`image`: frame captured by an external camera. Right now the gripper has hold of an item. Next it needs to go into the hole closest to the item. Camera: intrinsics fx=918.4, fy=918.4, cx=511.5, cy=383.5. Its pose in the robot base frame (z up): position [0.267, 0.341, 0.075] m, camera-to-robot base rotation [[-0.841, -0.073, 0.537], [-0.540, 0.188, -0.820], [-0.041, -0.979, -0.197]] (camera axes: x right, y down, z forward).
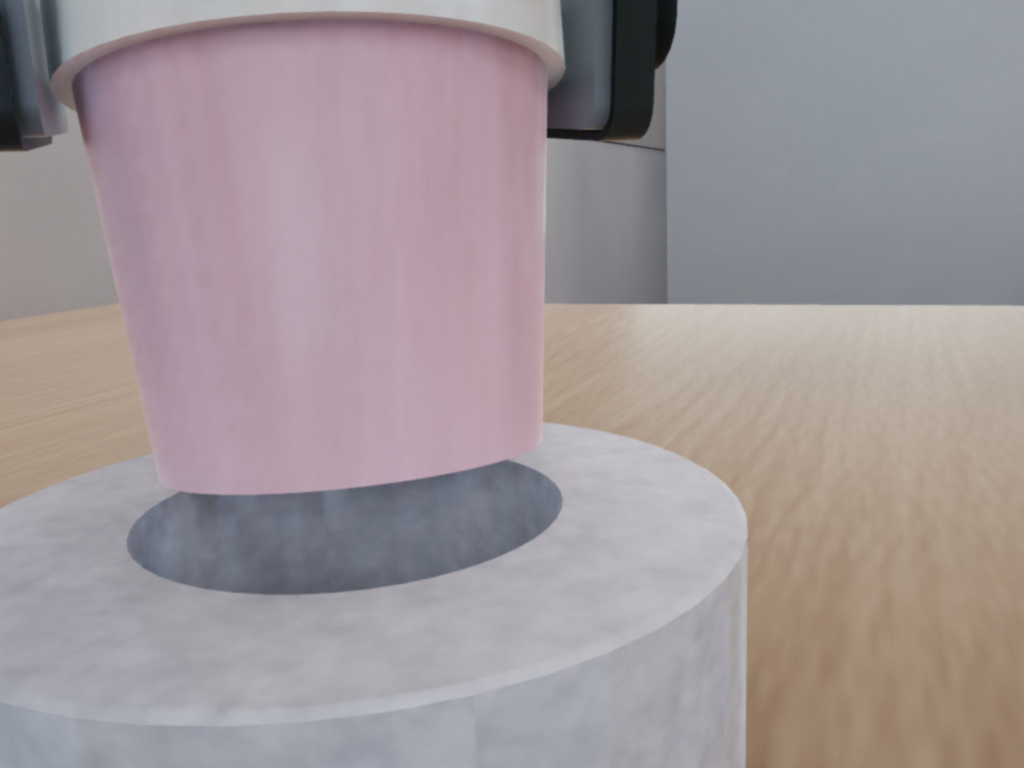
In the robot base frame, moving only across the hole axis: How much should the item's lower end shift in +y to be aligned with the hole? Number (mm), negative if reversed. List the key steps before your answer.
Move right ≈ -1.0 mm, along [-0.72, -0.69, 0.00]
Move away from the camera ≈ -0.3 mm, along [0.69, -0.72, 0.00]
y: -1.0 × -0.69 + -0.3 × -0.72 = 0.9 mm
Answer: 0.9

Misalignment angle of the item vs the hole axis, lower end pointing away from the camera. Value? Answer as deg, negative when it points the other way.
-7

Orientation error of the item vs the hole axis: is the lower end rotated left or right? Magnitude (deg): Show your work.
Lower end at [357, 454]
50 mm back along its center line: [314, 20]
If it were straight, that would be at [322, 6]
The difference has a component of 9.3 px left
At about 9.2 px/mm, that's 9.3 / 9.2 = 1.0 mm
Its rear end leans asin(1.0 / 50) = 1° that way, so its lower end points right
Answer: Right, 1°

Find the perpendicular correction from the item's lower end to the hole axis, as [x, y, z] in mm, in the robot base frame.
[0.5, 0.9, 0.0]

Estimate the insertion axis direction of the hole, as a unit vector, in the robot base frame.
[0.00, 0.00, -1.00]

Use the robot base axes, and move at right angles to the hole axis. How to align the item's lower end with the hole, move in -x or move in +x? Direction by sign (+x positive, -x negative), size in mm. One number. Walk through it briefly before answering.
Move right ≈ -1.0 mm, along [-0.72, -0.69, 0.00]
Move away from the camera ≈ -0.3 mm, along [0.69, -0.72, 0.00]
x: -1.0 × -0.72 + -0.3 × 0.69 = 0.5 mm
Answer: 0.5
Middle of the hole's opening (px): [352, 505]
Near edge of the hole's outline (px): [358, 590]
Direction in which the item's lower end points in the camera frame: [0.08, 0.99, 0.08]
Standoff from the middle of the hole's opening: 6.2 mm
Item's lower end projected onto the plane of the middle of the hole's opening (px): [360, 504]
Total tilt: 7°
